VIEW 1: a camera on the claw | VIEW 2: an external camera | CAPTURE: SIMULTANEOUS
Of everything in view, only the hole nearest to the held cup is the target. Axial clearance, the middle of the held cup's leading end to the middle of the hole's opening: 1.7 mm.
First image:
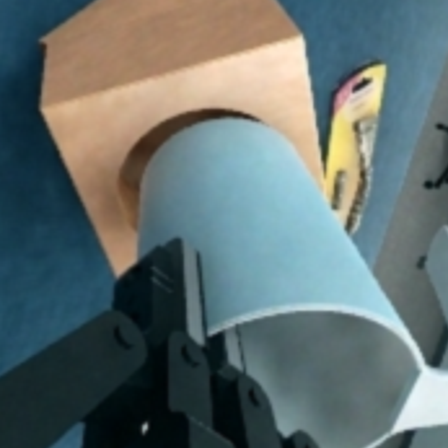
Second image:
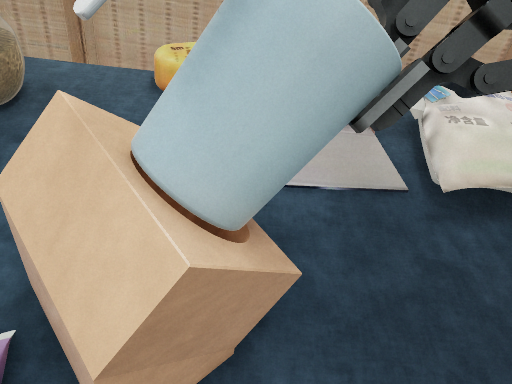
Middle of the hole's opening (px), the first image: (206, 185)
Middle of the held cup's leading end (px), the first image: (222, 185)
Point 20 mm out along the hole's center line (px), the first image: (215, 216)
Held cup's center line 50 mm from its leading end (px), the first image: (244, 273)
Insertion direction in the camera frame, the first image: [-0.20, -0.54, 0.81]
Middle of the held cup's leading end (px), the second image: (186, 186)
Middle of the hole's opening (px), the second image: (193, 192)
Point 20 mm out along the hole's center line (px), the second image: (218, 161)
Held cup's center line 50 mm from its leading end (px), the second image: (254, 104)
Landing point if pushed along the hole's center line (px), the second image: (184, 188)
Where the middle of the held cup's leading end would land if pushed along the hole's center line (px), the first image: (221, 183)
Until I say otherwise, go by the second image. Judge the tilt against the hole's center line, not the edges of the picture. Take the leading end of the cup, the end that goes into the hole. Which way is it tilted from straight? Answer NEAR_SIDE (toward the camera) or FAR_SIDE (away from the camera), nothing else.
NEAR_SIDE
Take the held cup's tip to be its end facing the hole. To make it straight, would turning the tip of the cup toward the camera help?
No
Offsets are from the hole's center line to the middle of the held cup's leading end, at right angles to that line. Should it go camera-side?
No.
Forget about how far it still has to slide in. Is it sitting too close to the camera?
Yes
